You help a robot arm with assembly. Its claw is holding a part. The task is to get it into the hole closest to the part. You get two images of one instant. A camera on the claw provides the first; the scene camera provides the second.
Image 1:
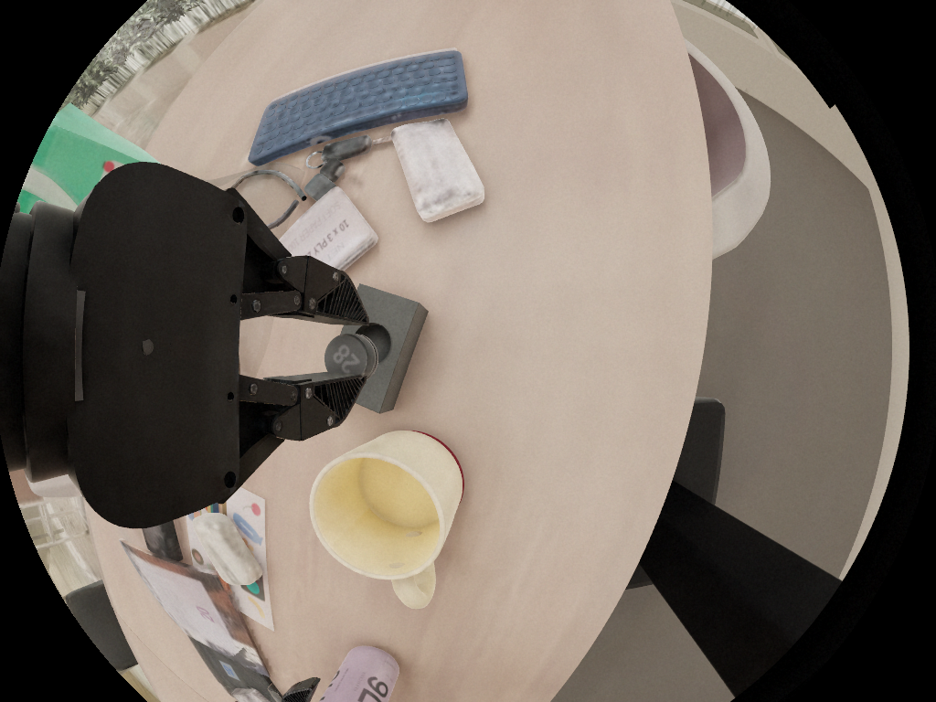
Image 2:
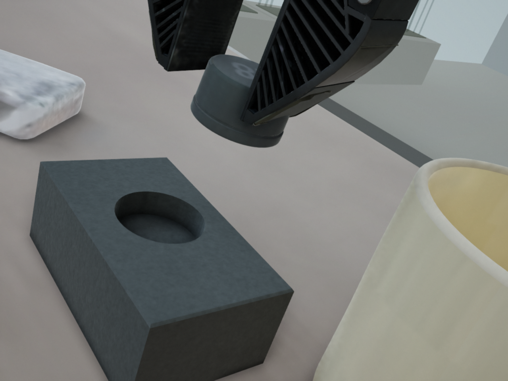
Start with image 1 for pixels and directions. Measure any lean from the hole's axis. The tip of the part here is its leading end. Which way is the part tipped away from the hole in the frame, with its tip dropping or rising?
rising
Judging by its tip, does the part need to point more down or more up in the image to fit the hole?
down
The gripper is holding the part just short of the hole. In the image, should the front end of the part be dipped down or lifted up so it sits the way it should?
down
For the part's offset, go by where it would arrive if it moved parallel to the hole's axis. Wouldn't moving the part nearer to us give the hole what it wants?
No
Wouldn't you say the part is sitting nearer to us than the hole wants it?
Yes
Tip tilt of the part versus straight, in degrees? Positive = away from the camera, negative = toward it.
+2°
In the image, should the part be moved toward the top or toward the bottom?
Top
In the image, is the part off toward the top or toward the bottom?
Bottom
